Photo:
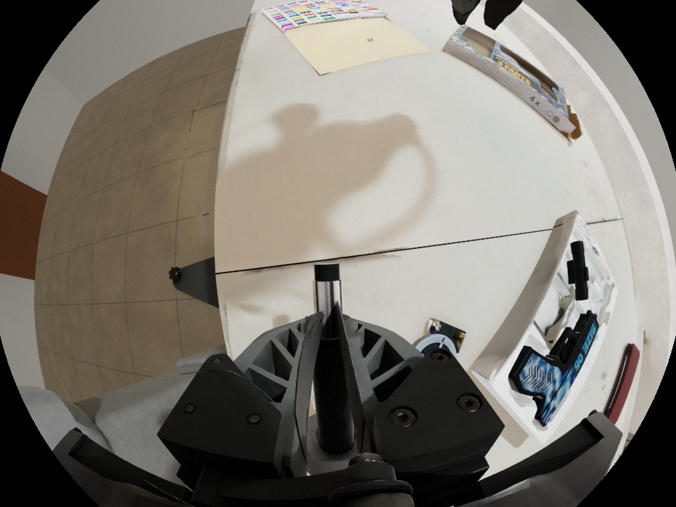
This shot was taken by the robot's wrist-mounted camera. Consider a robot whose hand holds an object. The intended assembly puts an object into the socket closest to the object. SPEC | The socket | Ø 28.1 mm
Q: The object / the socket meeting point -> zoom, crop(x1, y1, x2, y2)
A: crop(240, 320, 410, 490)
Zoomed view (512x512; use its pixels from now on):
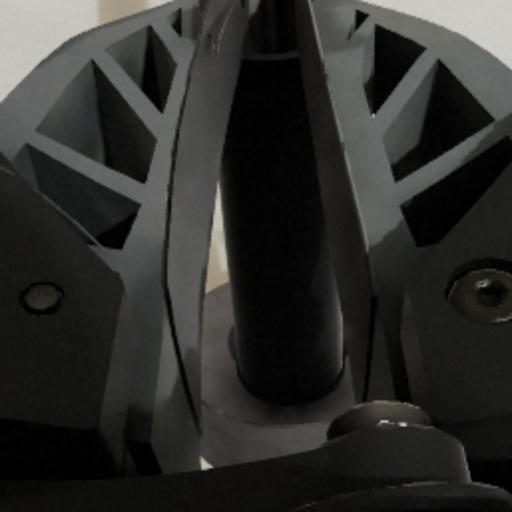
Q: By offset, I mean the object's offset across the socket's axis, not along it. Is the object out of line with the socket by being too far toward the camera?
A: Yes
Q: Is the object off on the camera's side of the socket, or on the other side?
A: the camera's side
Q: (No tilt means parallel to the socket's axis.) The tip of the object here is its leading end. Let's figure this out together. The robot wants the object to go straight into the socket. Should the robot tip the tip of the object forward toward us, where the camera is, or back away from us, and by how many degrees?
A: Back away from us, 2 degrees.
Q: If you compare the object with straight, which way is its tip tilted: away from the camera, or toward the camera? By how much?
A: Toward the camera, 2 degrees
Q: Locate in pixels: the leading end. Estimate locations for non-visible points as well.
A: [291, 369]
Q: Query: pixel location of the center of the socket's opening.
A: [289, 339]
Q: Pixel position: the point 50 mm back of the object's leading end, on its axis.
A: [279, 189]
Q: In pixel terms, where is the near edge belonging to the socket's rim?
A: [292, 382]
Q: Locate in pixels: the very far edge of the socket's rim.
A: [287, 300]
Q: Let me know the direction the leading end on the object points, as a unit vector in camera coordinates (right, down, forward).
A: [0.04, 1.00, 0.02]
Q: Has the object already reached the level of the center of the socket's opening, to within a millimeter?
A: yes
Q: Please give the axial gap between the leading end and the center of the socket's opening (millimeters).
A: 0.8 mm
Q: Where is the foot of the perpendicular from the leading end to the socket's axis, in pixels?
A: [289, 336]
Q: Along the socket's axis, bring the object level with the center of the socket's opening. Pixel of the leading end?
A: [291, 372]
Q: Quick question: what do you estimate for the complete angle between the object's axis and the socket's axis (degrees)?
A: 2°
